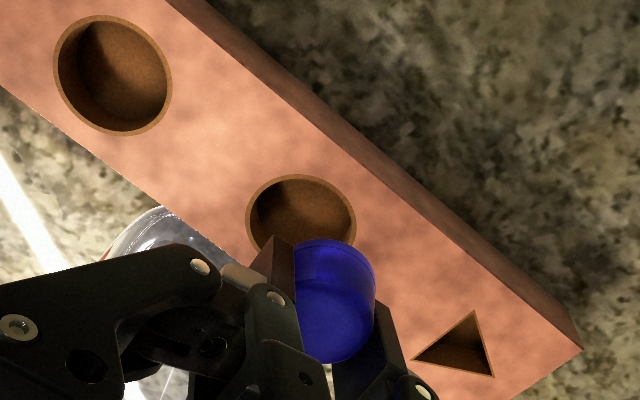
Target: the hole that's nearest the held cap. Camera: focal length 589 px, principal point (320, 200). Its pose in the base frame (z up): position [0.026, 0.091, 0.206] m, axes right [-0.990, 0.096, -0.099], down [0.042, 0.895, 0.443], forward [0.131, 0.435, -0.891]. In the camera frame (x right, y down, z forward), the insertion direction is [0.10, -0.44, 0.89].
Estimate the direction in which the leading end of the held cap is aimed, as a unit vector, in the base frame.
[0.00, -0.01, -1.00]
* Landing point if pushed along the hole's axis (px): (333, 231)
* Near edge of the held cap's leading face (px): (335, 239)

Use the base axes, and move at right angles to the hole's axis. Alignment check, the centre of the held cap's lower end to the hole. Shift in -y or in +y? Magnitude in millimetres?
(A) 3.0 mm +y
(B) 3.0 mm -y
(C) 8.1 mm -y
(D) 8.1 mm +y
B
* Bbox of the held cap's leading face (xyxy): [275, 238, 375, 321]

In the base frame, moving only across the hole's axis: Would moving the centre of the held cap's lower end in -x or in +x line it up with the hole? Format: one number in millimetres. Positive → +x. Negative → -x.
11.4
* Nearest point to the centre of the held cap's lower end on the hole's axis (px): (287, 274)
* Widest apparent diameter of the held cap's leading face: 101 px
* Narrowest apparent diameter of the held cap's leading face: 83 px

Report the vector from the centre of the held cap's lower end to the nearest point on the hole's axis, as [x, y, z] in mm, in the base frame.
[11.4, -3.0, 0.0]
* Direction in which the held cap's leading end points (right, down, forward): [0.10, -0.45, 0.89]
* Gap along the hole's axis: 30.8 mm
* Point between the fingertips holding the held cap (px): (313, 296)
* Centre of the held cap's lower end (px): (325, 281)
